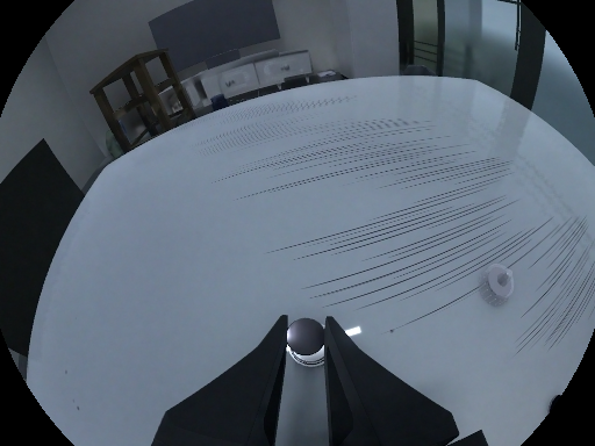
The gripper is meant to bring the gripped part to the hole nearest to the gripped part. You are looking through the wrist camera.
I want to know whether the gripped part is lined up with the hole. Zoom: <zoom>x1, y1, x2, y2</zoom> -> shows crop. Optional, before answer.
<zoom>240, 280, 360, 400</zoom>
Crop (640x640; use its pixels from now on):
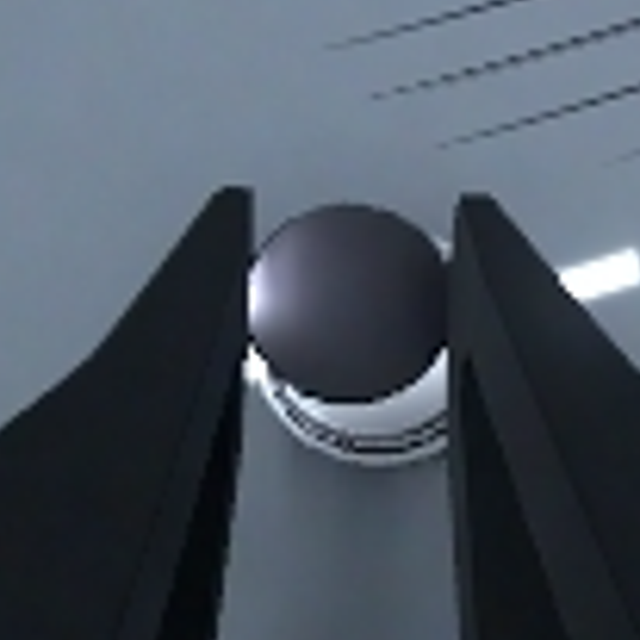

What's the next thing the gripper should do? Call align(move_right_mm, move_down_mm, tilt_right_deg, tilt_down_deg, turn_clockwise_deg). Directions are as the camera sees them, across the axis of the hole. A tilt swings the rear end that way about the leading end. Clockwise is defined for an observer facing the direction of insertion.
align(-0.2, 0.1, -10, 0, 0)

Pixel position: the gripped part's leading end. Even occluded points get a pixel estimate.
[348, 306]

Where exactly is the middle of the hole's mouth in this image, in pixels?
[373, 336]

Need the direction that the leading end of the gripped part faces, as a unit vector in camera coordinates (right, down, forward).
[0.00, 0.64, 0.77]

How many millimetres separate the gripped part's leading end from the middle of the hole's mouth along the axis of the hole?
Can't tell exactly when looking along the axis: about 19 to 34 mm. A side view would help.

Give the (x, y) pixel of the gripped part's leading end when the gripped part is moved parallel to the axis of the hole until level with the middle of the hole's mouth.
[375, 336]
